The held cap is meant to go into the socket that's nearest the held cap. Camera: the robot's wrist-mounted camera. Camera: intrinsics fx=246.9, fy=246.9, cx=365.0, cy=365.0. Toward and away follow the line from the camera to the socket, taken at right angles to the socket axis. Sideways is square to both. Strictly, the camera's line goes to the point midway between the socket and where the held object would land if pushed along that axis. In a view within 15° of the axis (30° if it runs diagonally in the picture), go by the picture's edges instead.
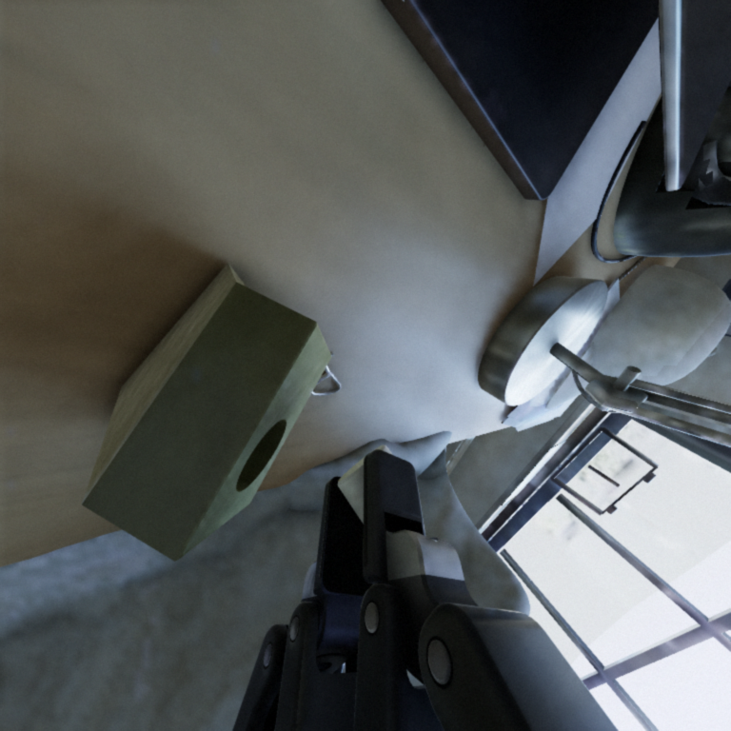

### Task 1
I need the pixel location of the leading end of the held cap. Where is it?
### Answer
[361, 462]
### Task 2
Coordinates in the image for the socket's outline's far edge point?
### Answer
[272, 455]
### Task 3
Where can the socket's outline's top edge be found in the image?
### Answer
[285, 419]
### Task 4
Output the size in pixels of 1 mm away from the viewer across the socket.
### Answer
0.6
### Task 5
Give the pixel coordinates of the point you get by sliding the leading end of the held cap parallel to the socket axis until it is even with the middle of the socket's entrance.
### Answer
[283, 421]
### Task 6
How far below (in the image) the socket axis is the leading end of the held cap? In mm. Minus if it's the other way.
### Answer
-15
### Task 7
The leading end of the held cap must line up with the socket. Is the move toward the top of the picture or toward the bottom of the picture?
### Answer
Down
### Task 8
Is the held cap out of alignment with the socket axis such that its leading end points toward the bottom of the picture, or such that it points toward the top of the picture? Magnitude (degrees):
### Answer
Up, 26°
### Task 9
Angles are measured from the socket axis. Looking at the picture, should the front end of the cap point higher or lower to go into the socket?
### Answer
lower
